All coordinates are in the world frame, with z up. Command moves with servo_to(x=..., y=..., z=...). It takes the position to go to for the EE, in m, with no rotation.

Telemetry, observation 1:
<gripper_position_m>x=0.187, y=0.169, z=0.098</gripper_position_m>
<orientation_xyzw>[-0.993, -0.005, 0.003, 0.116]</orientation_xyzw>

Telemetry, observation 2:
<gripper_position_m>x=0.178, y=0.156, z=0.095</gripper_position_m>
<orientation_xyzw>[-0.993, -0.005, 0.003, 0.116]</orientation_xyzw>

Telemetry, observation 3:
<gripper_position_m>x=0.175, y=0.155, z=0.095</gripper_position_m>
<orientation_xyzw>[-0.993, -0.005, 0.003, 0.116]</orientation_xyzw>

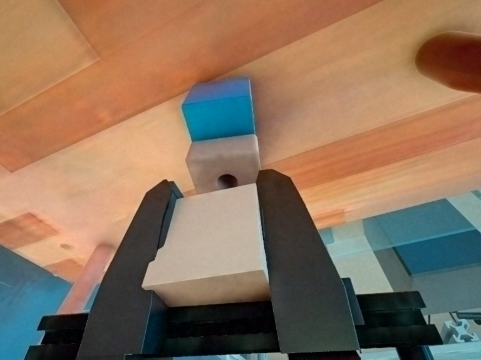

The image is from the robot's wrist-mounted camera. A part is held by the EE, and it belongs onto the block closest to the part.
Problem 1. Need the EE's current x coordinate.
0.175 m

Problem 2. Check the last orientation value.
[-0.993, -0.005, 0.003, 0.116]

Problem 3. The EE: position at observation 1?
x=0.187, y=0.169, z=0.098

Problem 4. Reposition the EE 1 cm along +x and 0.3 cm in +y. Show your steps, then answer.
Now at x=0.175, y=0.155, z=0.095
Move by x=0.010, y=0.003, z=0.000
x: 0.175 + 0.010 = 0.185
y: 0.155 + 0.003 = 0.158
z: 0.095 + 0.000 = 0.095
Answer: servo_to(x=0.185, y=0.158, z=0.095)
